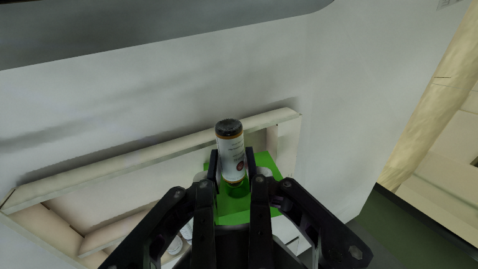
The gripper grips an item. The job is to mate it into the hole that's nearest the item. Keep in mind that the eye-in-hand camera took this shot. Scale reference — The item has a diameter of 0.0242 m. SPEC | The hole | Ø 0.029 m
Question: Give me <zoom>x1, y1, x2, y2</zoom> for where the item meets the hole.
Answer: <zoom>180, 110, 310, 240</zoom>
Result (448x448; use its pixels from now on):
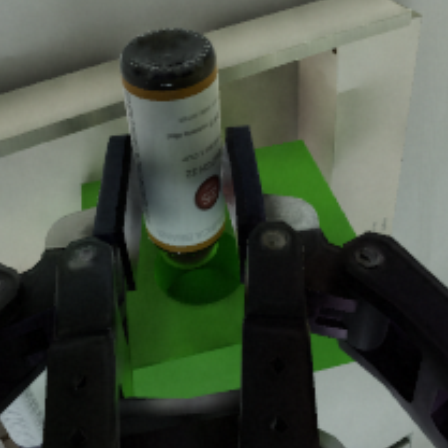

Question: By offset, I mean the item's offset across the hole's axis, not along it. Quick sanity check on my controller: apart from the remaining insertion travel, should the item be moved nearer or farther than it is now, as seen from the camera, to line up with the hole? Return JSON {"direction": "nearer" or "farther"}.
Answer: {"direction": "nearer"}

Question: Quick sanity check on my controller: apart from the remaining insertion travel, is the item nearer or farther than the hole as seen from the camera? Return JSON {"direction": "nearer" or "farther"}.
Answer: {"direction": "farther"}
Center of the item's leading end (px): (188, 244)
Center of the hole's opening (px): (200, 263)
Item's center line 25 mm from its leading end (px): (182, 185)
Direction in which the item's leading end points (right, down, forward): [0.06, 0.83, 0.55]
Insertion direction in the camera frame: [0.08, 0.83, 0.56]
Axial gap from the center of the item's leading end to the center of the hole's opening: 4.3 mm
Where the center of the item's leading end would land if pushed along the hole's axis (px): (190, 253)
